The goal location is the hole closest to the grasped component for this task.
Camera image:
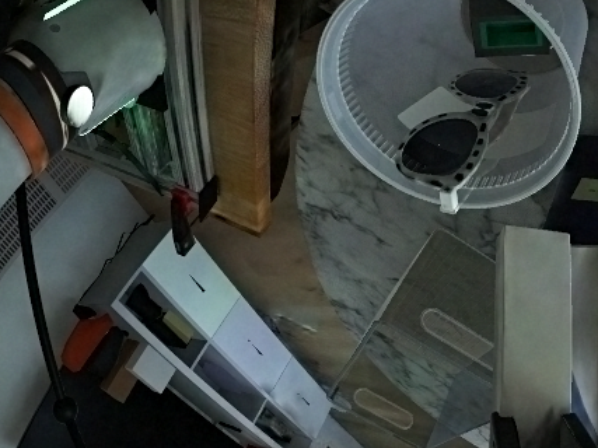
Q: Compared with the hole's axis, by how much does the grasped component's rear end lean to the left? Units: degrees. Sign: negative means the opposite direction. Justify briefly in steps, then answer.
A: Leading end at [532, 235]
50 mm back along its center line: [532, 360]
If it were straight, that would be at [539, 359]
The difference has a component of 7.5 px to the left
At about 2.71 px/mm, that's 7.5 / 2.71 = 2.8 mm
Its rear end leans asin(2.8 / 50) = 3° that way, so its leading end points to the right
So: 3
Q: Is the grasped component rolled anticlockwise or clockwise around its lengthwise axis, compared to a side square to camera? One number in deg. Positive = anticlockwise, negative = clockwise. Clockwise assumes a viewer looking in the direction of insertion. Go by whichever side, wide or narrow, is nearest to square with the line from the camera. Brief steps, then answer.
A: Across its leading end, its midline runs from [499, 232] to [563, 240]
Square to the camera, that would run from [499, 236] to [565, 236]
So it's rolled about 17° clockwise
So: -17
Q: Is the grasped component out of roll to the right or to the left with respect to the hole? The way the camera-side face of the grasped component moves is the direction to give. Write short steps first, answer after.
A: Across its leading end, its midline runs from [499, 232] to [563, 240]
Matched to the hole, that would run from [499, 235] to [565, 236]
So it's rolled about 16° to the right
So: right
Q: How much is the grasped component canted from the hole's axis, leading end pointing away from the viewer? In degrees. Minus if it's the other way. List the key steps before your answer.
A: If it were straight, the grasped component would be seen about 63° from end-on
It's seen about 66° from end-on
Its rear end leans 66 - 63 = 3° away from the viewer, so its leading end points toward the viewer
So: -3
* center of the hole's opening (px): [511, 34]
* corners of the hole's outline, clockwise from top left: [484, 24], [537, 22], [537, 44], [487, 46]
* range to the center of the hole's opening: 27.2 cm
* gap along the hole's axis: 129.5 mm
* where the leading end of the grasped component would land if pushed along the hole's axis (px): [511, 33]
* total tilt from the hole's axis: 5 degrees
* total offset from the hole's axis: 0.6 mm
